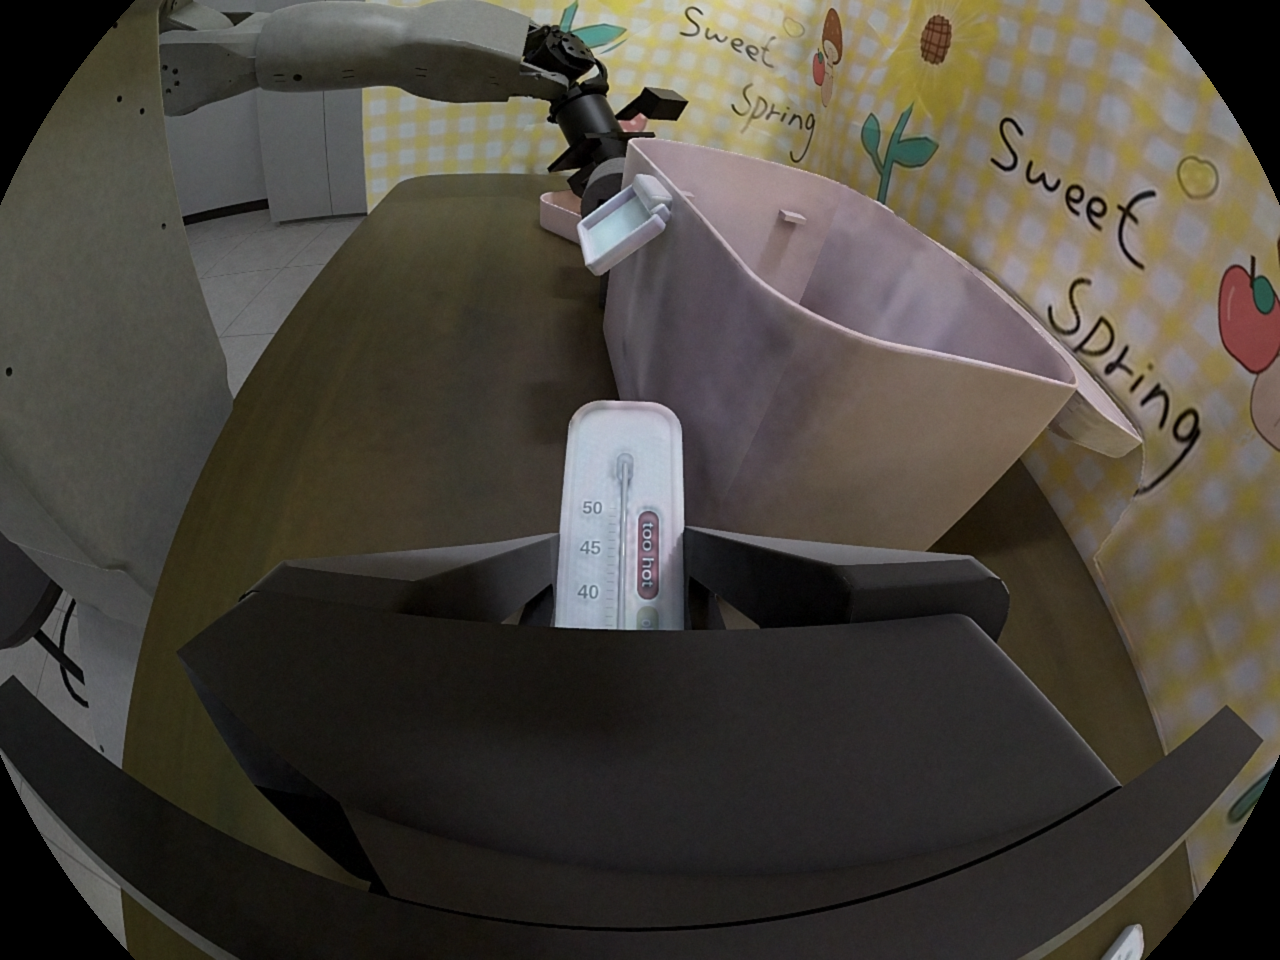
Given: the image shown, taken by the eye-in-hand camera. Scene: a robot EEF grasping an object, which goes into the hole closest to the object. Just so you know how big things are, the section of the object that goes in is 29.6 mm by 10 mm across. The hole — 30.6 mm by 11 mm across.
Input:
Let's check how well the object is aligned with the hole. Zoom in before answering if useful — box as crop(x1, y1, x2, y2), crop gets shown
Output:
crop(200, 90, 910, 800)
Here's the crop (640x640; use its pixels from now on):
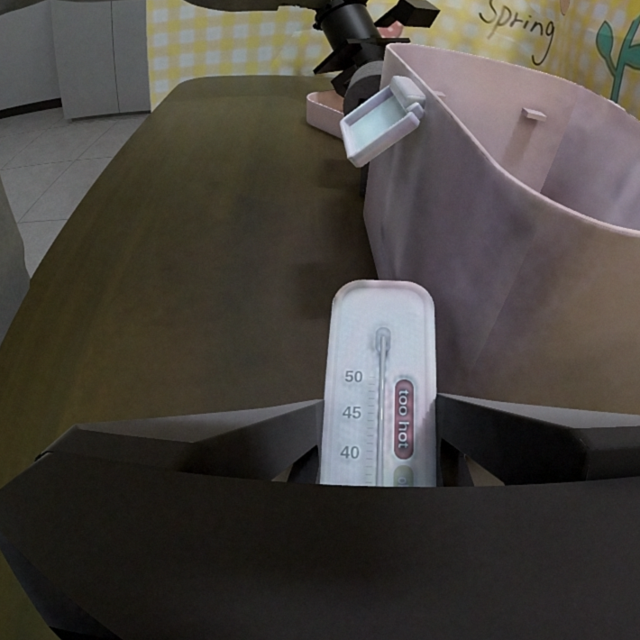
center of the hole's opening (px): [378, 107]
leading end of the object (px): [383, 287]
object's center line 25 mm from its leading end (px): [381, 362]
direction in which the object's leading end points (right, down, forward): [0.01, -0.91, 0.42]
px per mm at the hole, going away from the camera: 1.3
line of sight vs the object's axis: 56.7 degrees
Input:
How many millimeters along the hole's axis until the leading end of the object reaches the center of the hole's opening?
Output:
Hard to tell from this far: probably 184 to 218 mm. A closer look would help.
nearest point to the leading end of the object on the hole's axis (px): [361, 307]
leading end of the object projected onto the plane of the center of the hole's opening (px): [388, 96]
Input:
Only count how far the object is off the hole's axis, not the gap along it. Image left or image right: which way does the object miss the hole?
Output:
Image right
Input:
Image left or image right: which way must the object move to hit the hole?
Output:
Image left
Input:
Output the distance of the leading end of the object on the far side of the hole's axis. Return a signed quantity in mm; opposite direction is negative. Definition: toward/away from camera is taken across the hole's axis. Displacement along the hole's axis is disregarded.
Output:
-8.9
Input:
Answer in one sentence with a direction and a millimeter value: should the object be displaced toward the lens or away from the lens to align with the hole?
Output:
It should be displaced 8.9 mm away from the lens.
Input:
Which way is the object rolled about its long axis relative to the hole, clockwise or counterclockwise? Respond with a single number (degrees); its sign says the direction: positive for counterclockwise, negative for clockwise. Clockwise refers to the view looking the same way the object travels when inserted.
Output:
6.7
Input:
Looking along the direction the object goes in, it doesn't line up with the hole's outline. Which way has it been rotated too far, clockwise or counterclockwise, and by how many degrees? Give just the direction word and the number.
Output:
counterclockwise 6.7
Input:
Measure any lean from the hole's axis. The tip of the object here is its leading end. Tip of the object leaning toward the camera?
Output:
Yes
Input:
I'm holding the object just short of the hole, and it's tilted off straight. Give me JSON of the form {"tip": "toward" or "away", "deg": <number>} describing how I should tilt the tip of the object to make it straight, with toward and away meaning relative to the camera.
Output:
{"tip": "away", "deg": 15.9}
